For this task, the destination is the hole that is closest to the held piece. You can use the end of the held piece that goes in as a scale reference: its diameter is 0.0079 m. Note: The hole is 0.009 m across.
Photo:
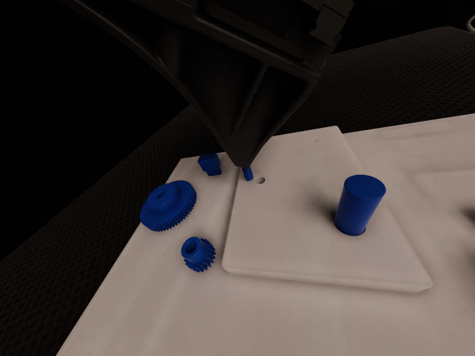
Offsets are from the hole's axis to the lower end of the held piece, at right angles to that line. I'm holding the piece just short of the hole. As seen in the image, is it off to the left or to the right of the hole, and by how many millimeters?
To the left, 9 mm

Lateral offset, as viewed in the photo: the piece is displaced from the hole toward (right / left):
Left

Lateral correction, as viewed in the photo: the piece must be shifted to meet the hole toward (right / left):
Right

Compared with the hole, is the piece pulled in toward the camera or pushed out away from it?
Pushed out

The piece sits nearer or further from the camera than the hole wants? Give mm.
Further, 6 mm.
